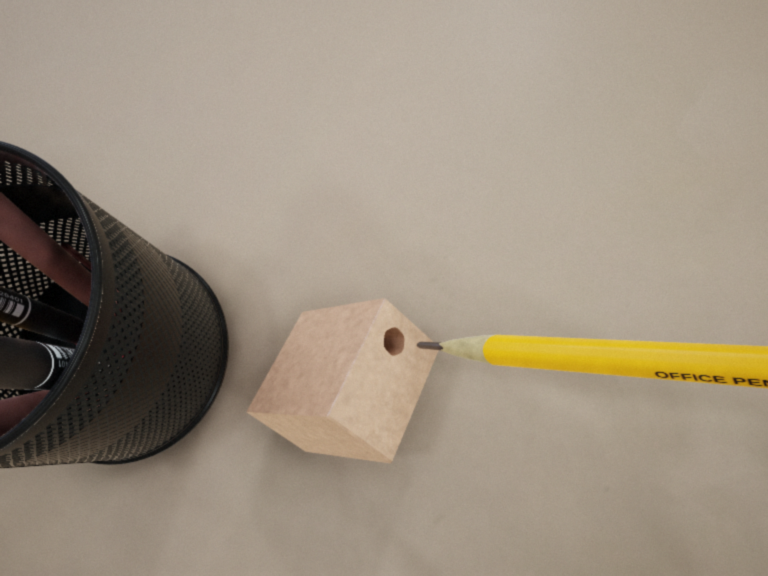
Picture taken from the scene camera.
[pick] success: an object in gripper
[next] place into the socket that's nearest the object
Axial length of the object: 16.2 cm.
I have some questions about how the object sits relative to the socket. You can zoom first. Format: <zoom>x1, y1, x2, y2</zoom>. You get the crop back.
<zoom>370, 270, 510, 410</zoom>
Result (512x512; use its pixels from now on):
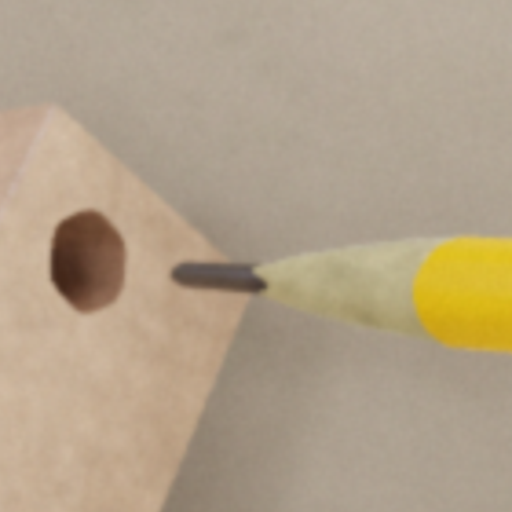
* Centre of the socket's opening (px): (88, 261)
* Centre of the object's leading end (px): (173, 273)
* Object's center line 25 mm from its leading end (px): (440, 290)
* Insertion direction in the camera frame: [-0.65, 0.12, 0.75]
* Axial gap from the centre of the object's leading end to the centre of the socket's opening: 8.5 mm
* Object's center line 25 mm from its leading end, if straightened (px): (431, 254)
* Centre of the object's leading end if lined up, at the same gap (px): (163, 254)
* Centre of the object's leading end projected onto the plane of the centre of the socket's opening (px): (98, 279)

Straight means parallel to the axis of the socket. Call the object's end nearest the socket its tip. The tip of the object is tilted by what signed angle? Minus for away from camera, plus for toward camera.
+2°

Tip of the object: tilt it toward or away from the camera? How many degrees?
Away, 2°

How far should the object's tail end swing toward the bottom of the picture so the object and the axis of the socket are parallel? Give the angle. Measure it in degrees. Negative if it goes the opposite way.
-6

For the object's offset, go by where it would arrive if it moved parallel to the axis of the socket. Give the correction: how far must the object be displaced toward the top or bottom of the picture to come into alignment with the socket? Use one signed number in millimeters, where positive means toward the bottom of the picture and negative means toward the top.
-1.5 mm

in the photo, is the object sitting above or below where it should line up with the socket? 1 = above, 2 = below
2

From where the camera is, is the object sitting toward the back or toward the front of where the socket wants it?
back

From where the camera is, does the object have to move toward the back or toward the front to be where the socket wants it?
front
